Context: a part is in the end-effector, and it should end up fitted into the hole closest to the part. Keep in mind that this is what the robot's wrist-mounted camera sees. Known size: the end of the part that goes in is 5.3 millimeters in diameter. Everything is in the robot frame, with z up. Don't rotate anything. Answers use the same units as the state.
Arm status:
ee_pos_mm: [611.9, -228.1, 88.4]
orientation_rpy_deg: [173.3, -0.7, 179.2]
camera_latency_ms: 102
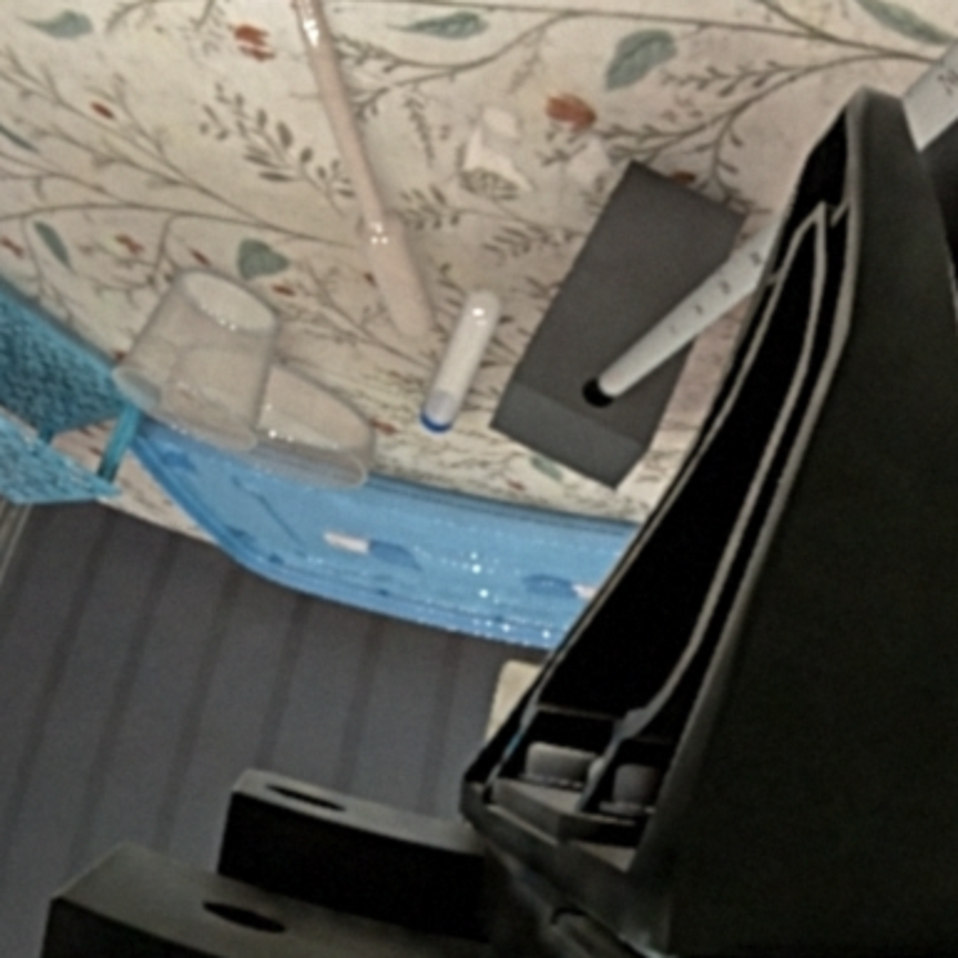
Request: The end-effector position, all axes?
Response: [611.9, -228.1, 88.4]
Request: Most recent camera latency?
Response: 102 ms
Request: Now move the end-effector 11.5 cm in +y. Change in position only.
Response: [0.0, 115.0, 0.0]
